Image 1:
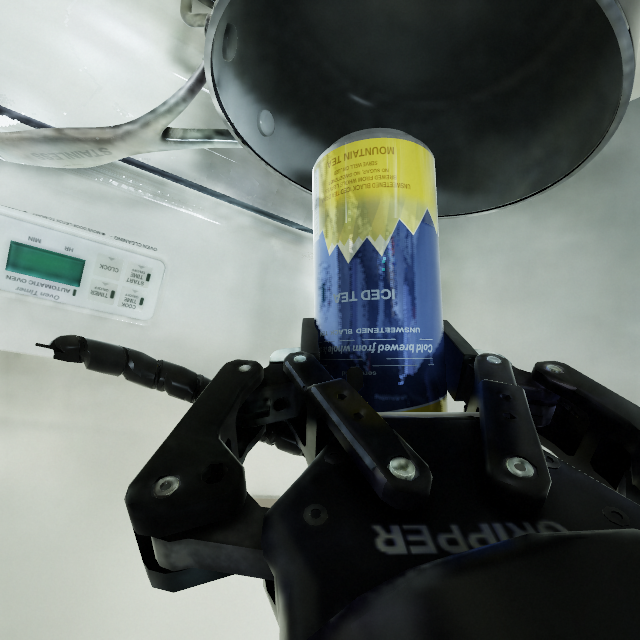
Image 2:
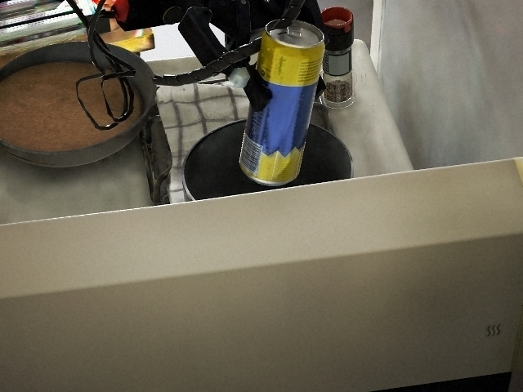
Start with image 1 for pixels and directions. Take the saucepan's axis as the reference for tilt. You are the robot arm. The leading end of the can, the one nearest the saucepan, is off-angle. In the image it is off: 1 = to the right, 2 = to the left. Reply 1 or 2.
2
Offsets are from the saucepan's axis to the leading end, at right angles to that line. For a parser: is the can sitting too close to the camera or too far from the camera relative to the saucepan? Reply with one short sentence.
It is too far from the camera.
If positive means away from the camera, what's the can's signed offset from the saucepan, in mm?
+10.0 mm
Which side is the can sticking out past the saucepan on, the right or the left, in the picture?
left
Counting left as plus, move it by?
-7.2 mm
